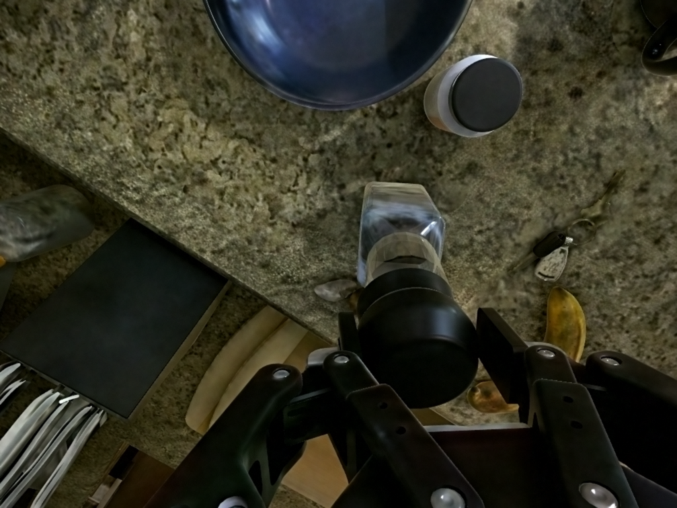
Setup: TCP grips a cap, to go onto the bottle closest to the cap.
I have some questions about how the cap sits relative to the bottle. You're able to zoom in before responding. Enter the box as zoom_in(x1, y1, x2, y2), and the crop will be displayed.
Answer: zoom_in(290, 200, 490, 400)
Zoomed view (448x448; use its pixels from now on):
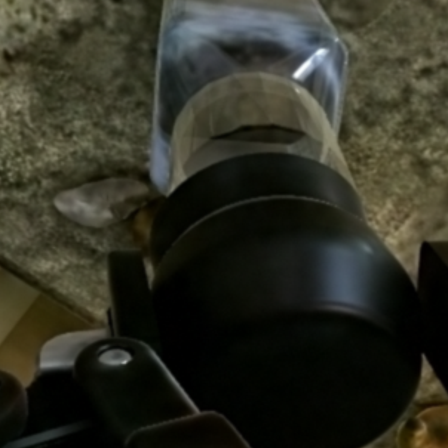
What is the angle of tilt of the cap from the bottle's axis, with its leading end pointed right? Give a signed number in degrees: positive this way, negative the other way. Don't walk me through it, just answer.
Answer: -4
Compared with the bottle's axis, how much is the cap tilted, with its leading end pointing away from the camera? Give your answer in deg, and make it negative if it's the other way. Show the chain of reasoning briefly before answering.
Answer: If it were straight, the cap would be seen about 29° from end-on
It's seen about 42° from end-on
Its tail end leans 42 - 29 = 13° away from the camera, so its leading end points toward the camera
Answer: -13
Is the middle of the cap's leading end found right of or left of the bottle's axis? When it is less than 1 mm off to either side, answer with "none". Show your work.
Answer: Leading end at (256, 240), bottle at (261, 214)
Gap along the axis ≈ 11.5 mm
Pushed straight on, it lands at (253, 215)
Its miss has a component of 8.7 px left
Scale that way ≈ 4.37 px/mm
Offset = 8.7 / 4.37 = 2.0 mm
Answer: Left
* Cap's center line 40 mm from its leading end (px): (295, 386)
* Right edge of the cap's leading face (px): (366, 220)
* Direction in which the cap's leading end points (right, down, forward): [-0.02, -0.54, 0.84]
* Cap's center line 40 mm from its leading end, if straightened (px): (273, 351)
